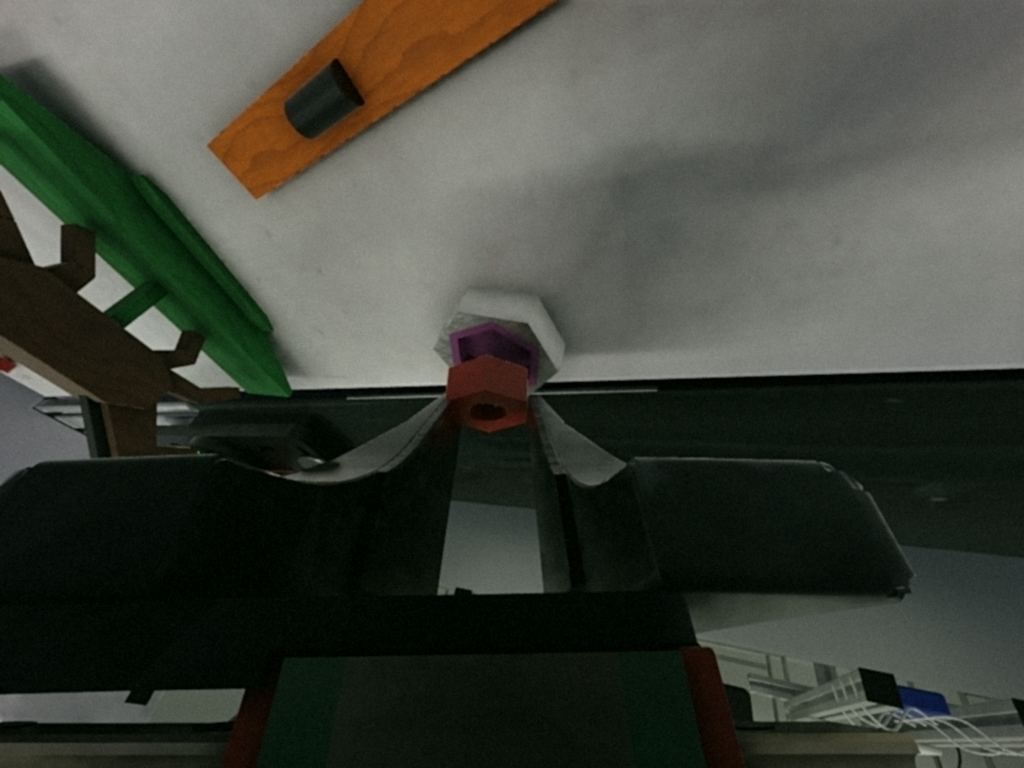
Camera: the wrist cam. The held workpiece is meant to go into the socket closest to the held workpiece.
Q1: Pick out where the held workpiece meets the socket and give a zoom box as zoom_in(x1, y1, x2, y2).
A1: zoom_in(430, 280, 560, 410)
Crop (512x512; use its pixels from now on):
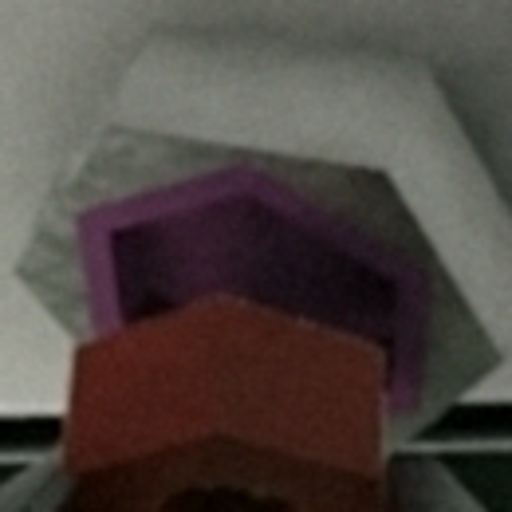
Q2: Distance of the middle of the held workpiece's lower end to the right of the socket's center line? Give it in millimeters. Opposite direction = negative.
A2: +0.6
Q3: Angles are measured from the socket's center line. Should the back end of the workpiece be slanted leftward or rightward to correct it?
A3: It should be slanted leftward.
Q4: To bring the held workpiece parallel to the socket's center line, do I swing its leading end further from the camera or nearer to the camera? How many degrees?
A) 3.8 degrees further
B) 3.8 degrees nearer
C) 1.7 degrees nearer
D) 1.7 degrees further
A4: A
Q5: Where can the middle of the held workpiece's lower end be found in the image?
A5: (231,392)
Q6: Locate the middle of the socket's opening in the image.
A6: (253,314)
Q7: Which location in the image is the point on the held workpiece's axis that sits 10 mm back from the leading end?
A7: (227,485)
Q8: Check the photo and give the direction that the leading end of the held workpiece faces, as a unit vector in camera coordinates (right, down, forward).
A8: [0.00, -0.85, 0.52]
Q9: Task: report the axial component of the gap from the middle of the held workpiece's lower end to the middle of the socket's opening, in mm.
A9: 10.6
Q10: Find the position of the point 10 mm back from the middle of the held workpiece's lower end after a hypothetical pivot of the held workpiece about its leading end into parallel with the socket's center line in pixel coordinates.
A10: (202,475)
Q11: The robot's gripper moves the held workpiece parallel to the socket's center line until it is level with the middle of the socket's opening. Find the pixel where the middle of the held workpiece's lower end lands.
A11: (260,312)
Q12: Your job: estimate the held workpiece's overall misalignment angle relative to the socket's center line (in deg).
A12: 15.1
